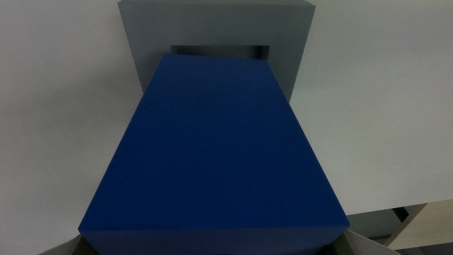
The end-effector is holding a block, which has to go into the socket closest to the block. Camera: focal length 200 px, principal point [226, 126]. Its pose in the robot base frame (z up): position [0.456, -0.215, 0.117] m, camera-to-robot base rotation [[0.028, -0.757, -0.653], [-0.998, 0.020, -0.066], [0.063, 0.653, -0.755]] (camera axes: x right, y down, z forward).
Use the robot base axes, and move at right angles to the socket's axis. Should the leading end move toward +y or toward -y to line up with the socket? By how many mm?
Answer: 4 mm -y
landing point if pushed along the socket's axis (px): [213, 80]
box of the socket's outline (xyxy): [169, 45, 270, 123]

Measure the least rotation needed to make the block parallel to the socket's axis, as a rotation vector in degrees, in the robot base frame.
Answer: [0, 0, 0]

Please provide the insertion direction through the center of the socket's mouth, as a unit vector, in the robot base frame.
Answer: [0.00, 0.00, -1.00]
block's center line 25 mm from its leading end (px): [214, 135]
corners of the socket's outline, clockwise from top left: [169, 45], [270, 45], [257, 121], [182, 123]

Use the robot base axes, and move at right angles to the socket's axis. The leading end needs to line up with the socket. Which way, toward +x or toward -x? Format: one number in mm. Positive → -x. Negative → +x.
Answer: +6

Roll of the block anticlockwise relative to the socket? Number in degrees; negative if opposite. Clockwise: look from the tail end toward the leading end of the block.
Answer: -4

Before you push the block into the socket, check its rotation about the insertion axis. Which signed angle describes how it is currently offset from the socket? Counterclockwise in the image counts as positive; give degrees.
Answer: -4°

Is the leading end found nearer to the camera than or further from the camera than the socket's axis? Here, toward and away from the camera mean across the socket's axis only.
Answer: nearer

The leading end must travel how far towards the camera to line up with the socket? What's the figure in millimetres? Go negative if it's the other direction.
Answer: -6

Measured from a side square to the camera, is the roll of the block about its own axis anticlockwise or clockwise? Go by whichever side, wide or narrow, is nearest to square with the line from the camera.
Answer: clockwise
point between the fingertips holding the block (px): [215, 168]

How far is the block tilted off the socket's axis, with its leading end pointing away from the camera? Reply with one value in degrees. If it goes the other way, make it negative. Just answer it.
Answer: 0
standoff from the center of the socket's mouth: 21 mm
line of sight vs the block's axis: 34 degrees
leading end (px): [214, 100]

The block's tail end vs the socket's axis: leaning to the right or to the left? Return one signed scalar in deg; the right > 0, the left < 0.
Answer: 0

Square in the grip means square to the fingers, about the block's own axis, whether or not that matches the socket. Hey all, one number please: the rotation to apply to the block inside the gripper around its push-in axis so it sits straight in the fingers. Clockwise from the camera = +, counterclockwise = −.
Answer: -2°

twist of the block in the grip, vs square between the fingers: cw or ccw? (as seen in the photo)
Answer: cw
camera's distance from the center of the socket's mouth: 12.1 cm
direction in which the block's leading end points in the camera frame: [-0.05, -0.65, 0.75]
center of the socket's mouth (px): [220, 89]
